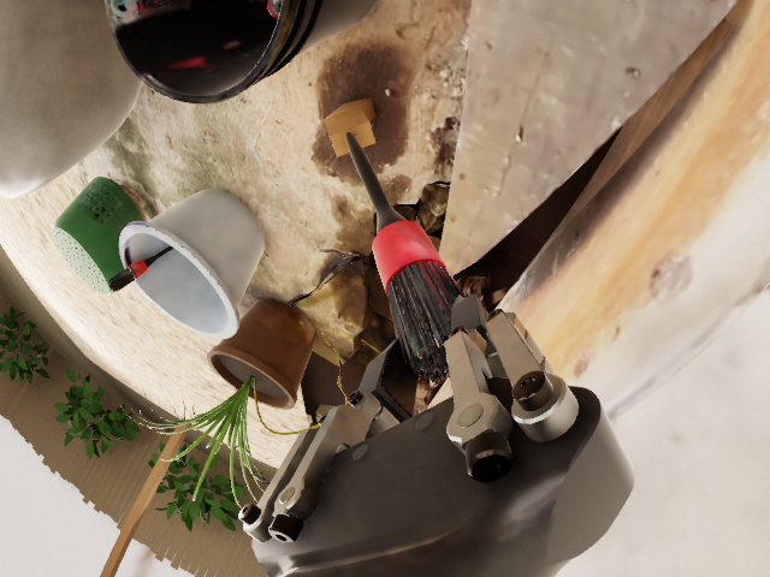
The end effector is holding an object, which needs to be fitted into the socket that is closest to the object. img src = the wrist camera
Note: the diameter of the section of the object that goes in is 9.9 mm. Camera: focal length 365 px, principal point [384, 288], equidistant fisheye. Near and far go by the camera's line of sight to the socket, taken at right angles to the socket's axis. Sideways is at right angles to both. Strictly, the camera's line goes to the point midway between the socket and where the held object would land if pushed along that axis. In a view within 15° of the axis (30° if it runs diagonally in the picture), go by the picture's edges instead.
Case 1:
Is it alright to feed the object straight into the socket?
Not yet. Tilt the object's rear end 4 deg towards the camera, pivoting on its leading end. Shift the object 7.2 mm away from the camera. Then slide it straight in.
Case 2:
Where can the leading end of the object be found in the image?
[348, 133]
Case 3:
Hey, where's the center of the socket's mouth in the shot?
[351, 138]
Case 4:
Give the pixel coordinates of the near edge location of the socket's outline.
[348, 133]
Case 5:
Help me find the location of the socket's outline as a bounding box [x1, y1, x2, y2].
[344, 132, 357, 144]
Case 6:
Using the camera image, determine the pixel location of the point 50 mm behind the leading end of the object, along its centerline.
[361, 160]
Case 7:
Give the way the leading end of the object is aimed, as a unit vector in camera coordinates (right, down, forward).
[-0.27, -0.74, 0.62]
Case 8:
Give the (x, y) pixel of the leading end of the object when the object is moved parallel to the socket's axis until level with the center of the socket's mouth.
[347, 132]
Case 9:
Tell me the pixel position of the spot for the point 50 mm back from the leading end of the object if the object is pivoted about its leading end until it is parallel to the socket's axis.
[359, 157]
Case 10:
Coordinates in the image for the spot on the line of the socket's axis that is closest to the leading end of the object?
[351, 140]
